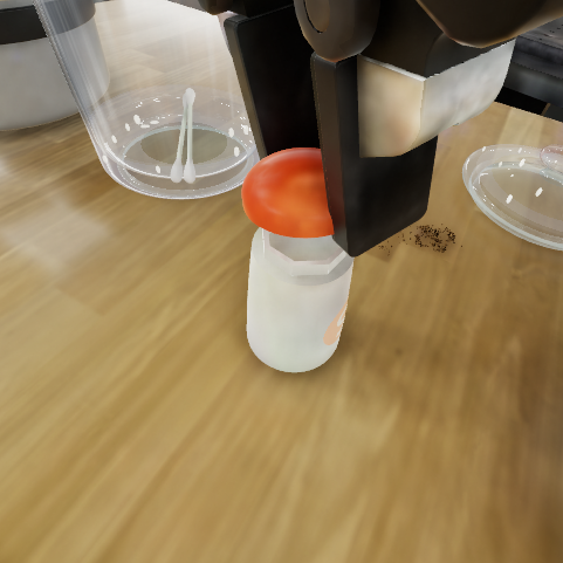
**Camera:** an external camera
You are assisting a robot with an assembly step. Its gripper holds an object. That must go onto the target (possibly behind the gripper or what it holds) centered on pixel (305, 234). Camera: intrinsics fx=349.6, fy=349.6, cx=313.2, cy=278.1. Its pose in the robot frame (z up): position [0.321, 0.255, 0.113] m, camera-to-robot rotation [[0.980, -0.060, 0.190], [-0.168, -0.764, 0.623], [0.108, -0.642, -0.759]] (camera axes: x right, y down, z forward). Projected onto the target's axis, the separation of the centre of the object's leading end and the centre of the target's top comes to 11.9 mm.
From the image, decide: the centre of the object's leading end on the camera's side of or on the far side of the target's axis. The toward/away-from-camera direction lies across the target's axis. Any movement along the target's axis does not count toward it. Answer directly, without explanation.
camera's side
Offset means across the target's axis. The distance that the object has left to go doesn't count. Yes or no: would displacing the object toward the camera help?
No
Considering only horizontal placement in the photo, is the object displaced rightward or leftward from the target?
It's displaced leftward.
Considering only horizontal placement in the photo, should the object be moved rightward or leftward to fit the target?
It should be moved rightward.
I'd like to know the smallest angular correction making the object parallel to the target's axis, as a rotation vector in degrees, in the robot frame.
[6, 4, 0]
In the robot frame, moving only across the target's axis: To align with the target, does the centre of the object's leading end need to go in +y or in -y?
+y
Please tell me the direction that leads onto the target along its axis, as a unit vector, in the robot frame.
[0.00, 0.00, -1.00]
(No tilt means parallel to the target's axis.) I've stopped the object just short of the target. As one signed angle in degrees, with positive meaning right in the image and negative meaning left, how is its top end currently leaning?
-6°
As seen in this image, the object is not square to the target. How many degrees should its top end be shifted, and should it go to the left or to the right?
6 degrees, to the right
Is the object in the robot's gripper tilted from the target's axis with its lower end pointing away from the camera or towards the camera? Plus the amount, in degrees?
towards, 4 deg
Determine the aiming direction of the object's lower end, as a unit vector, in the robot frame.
[0.08, -0.10, -0.99]
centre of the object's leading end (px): [305, 201]
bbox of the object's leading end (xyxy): [243, 171, 366, 239]
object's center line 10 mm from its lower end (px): [305, 161]
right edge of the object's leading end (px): [366, 203]
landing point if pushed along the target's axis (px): [301, 237]
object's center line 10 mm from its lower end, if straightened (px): [309, 163]
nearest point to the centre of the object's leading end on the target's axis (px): [309, 197]
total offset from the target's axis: 2 mm
